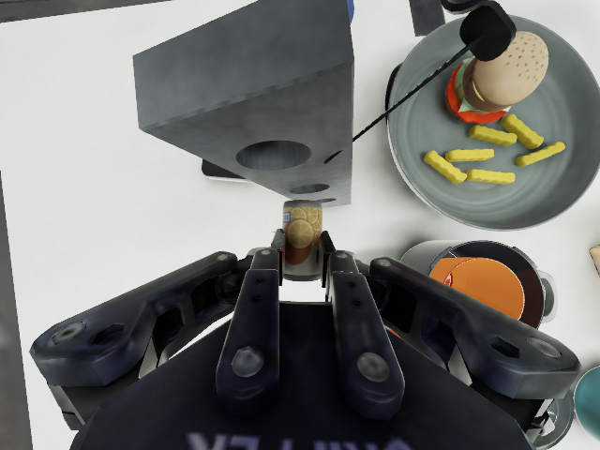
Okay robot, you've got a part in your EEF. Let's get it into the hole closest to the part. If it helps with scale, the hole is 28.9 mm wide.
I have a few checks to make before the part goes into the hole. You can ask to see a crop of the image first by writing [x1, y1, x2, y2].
[230, 150, 380, 300]
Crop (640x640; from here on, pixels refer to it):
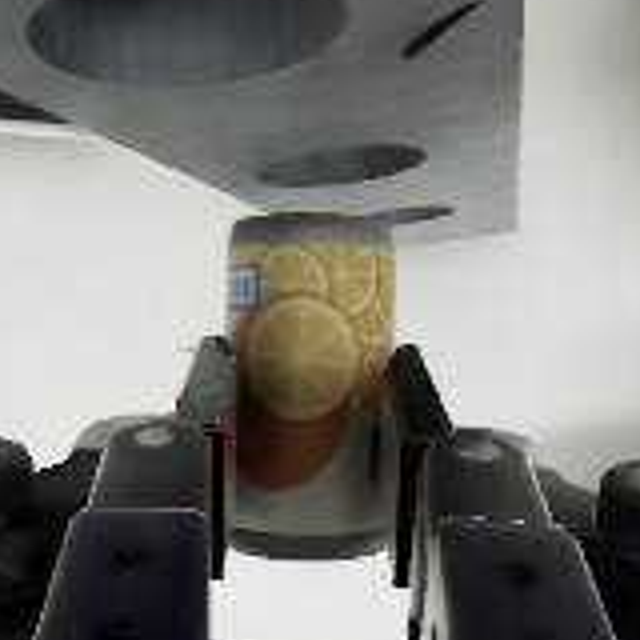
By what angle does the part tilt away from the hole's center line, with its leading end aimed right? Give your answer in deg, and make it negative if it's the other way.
8
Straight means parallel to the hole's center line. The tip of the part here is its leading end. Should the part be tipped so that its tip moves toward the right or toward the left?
Its tip should move toward the left.
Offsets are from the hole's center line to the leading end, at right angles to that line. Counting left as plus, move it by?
-6 mm
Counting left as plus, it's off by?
6 mm
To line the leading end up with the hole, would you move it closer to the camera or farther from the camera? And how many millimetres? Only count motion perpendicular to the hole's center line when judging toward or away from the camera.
Hard to tell from this view: somewhere between 2 mm closer and 12 mm farther. A closer look or another angle would help.
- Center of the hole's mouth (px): [340, 168]
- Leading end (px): [311, 225]
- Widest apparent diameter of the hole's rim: 173 px
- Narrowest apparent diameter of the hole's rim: 37 px
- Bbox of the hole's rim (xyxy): [255, 145, 426, 187]
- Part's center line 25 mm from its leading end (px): [308, 380]
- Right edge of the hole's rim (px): [427, 157]
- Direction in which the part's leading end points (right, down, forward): [0.02, -1.00, 0.05]
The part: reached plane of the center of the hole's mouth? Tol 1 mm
No
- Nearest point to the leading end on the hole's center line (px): [347, 224]
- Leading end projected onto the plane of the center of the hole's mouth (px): [304, 168]
